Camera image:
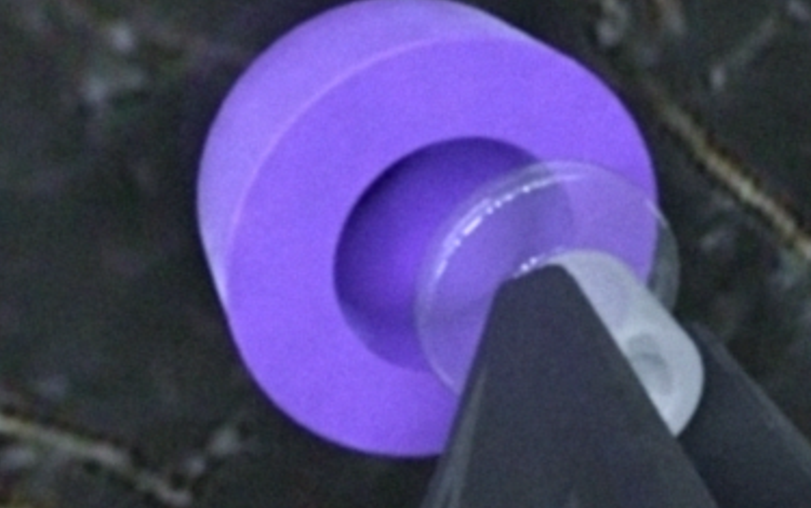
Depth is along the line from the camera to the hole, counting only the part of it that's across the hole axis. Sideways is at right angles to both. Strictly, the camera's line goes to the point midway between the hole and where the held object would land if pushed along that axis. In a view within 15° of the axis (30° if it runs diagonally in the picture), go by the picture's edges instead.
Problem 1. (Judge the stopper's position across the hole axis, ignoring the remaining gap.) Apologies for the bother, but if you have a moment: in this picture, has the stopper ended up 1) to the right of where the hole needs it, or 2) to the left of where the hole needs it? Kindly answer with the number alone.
1
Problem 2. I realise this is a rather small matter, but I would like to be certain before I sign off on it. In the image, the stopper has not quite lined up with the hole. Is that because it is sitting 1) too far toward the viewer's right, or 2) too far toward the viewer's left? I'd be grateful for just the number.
1
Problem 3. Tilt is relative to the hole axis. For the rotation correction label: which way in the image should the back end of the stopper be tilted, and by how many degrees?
Right, 3°
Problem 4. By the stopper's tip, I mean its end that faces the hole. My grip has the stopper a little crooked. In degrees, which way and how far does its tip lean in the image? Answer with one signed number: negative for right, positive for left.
-3°
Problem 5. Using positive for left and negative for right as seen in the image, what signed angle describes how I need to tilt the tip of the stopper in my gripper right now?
3°
